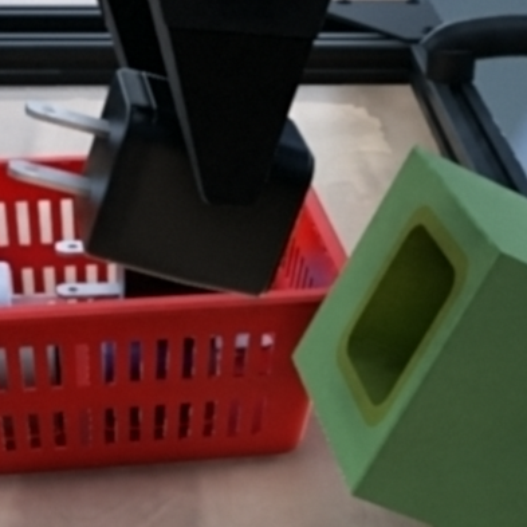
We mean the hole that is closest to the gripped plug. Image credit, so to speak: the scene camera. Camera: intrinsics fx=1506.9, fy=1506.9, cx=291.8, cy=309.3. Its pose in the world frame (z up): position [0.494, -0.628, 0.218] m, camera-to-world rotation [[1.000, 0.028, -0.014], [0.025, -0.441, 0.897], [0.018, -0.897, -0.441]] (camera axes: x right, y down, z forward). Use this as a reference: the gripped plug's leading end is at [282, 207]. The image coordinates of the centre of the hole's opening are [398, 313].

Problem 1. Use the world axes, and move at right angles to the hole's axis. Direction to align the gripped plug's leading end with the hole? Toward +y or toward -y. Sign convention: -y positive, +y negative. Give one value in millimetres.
4
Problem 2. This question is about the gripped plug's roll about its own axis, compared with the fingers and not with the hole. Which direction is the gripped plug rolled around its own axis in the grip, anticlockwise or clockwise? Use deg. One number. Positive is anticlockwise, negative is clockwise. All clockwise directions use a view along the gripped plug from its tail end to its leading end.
-16
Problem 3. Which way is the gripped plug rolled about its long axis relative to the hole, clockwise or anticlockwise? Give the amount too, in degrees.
Clockwise, 1°
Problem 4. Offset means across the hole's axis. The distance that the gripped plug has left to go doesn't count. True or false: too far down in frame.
False
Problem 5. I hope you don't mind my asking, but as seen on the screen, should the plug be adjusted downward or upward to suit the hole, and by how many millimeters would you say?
Downward, 11 mm
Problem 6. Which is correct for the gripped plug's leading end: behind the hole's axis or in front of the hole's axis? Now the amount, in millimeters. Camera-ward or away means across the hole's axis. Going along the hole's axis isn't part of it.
In front, 1 mm
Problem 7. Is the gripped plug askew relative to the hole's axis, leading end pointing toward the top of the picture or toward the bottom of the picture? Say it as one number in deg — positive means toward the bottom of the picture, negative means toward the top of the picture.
-9
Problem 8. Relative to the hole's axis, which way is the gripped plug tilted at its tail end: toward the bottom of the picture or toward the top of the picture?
Down
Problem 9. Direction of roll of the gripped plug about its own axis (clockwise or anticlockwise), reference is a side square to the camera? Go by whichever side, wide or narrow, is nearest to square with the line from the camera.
Clockwise
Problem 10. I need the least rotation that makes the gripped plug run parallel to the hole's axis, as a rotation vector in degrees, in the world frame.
[-2, 9, -1]
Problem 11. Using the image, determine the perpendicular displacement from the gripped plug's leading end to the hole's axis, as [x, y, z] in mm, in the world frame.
[-4.2, -3.5, -9.2]
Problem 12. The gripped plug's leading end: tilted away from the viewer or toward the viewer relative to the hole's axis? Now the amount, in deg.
Toward, 2°
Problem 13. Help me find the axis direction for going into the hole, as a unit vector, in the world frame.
[0.86, 0.19, -0.47]
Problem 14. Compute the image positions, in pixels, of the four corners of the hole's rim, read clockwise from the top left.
[417, 216], [461, 276], [377, 415], [342, 345]
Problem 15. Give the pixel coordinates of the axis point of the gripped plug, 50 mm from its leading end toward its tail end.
[46, 145]
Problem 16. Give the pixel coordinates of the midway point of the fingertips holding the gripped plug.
[197, 194]
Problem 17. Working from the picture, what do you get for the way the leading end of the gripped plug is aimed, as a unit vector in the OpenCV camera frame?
[0.92, 0.22, 0.32]
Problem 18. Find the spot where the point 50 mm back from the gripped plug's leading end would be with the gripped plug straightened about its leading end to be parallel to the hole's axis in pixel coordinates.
[60, 108]
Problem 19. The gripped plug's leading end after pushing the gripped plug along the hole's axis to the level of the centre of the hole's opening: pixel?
[419, 268]
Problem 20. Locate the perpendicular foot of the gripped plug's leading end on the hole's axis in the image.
[261, 254]
